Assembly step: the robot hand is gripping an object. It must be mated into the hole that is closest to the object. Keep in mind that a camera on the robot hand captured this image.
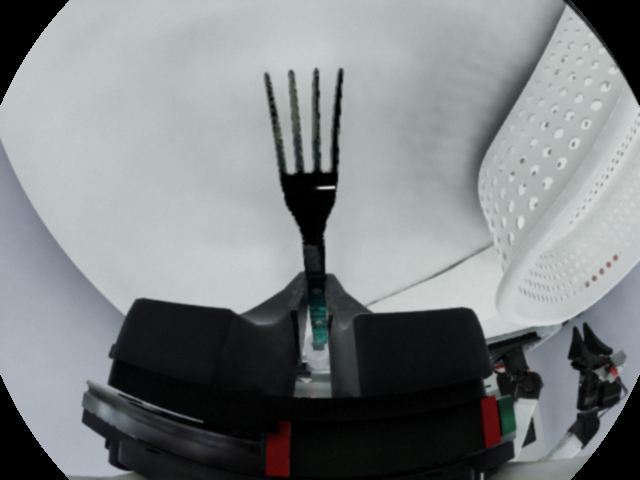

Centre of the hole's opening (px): (317, 346)
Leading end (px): (320, 341)
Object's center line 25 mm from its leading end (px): (319, 332)
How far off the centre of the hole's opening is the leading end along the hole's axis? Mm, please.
Can't tell exactly at this size: probably 3 to 30 mm. A closer look would help.
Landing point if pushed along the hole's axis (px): (321, 349)
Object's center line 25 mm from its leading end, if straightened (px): (319, 331)
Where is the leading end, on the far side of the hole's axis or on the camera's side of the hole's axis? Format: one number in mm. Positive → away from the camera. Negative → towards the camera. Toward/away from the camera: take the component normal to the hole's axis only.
-4.0
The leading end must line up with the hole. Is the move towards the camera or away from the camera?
Away
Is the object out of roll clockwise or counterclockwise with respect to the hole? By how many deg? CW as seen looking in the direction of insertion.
1.2 degrees counterclockwise
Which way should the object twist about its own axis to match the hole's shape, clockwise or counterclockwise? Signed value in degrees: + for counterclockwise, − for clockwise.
-1.2
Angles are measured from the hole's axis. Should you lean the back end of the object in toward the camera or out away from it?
away
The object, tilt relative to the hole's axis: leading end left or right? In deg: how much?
0.5 degrees left
